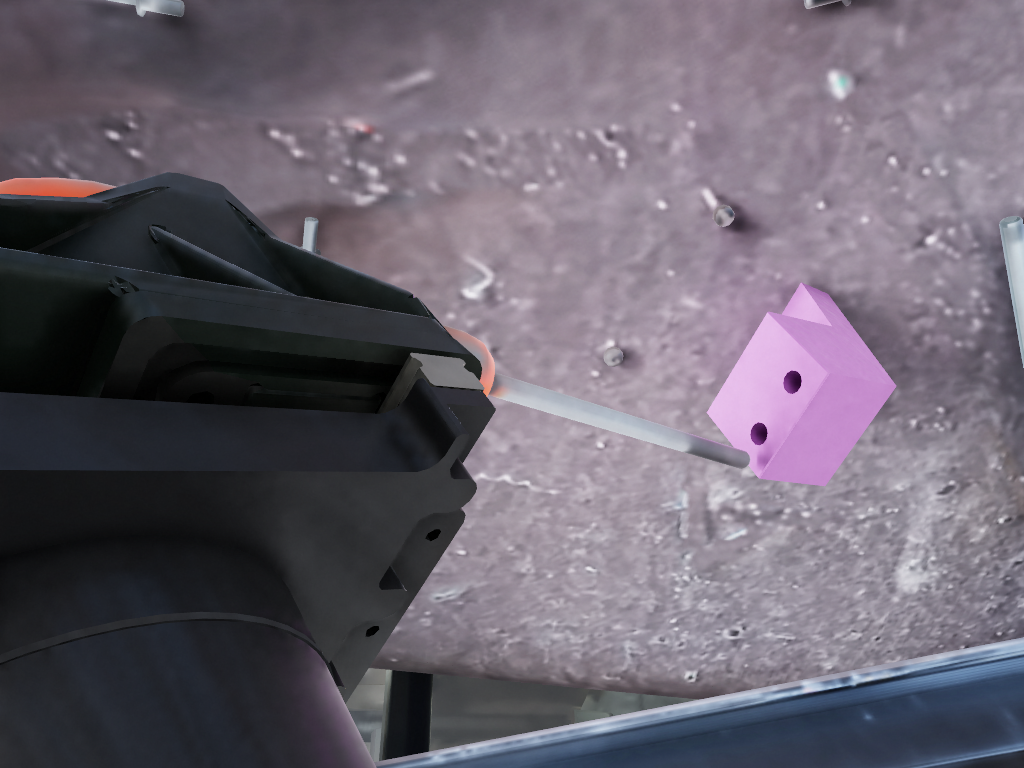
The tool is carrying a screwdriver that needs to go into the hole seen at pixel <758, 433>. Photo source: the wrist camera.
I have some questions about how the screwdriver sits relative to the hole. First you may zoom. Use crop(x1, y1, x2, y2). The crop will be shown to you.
crop(650, 380, 810, 540)
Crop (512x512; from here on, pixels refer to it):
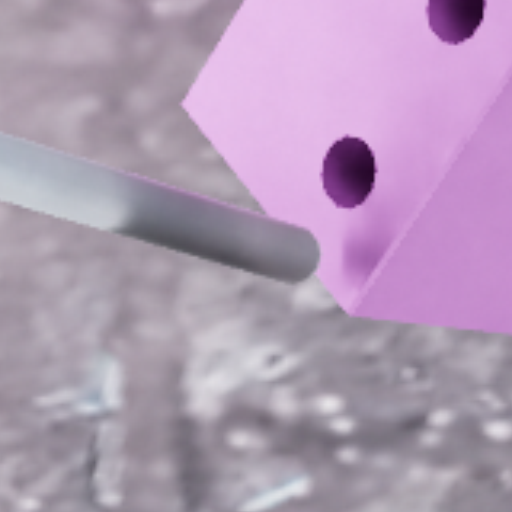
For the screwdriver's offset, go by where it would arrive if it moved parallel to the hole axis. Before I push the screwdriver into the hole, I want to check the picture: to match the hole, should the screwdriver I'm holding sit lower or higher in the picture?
higher
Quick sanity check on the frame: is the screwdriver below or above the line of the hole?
Below
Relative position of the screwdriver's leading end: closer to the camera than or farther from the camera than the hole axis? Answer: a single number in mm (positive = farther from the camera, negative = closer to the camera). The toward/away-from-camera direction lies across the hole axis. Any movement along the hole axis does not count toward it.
-1.8
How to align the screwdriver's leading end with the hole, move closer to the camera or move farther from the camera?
Farther
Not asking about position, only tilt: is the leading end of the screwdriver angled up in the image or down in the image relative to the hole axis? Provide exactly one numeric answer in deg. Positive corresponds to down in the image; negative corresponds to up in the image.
8
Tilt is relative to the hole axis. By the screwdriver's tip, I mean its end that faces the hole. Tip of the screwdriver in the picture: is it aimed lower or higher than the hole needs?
lower
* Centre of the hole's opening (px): x=348, y=172
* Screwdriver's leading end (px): x=306, y=259
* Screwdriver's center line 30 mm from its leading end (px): x=49, y=179
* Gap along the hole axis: 5.3 mm
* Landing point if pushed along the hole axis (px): x=351, y=264
